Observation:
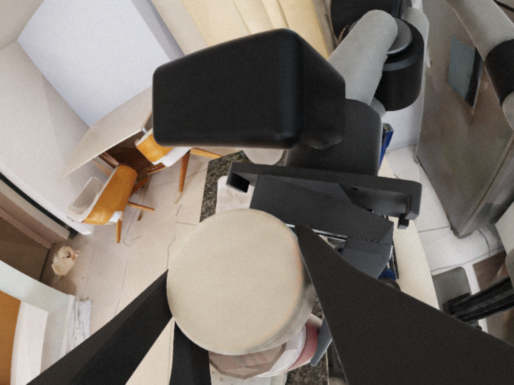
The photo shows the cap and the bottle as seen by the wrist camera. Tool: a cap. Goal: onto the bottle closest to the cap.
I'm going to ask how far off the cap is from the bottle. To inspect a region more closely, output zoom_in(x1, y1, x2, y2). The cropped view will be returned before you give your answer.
zoom_in(70, 95, 360, 385)
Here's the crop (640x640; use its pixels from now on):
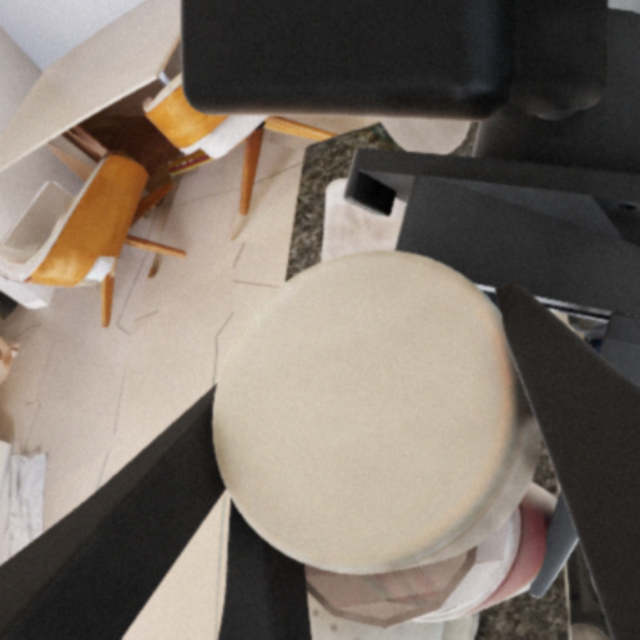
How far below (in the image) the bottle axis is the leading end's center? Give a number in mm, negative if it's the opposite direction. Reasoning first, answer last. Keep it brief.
Leading end at (407, 433), bottle at (373, 522)
Gap along the axis ≈ 4.3 mm
Pushed straight on, it lands at (418, 439)
Its miss has a component of 93.0 px toward the top of the picture
Scale that way ≈ 6.25 px/mm
Offset = 93.0 / 6.25 = 14.9 mm
Answer: -14.9
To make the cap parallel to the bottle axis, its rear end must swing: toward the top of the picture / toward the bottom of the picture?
Up
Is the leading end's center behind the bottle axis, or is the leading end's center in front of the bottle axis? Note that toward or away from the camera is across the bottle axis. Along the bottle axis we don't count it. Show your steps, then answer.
Leading end at (407, 433), bottle at (373, 522)
Gap along the axis ≈ 4.3 mm
Pushed straight on, it lands at (418, 439)
Its miss has a component of 14.6 px toward the viewer
Scale that way ≈ 5.9 px/mm
Offset = 14.6 / 5.9 = 2.5 mm
Answer: In front
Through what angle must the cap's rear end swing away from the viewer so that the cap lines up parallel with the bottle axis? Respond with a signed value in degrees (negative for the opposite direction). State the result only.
5
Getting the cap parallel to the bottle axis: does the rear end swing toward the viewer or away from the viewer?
Away
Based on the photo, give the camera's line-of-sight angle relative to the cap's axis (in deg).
21°
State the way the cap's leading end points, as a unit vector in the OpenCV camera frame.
[0.31, 0.53, 0.79]
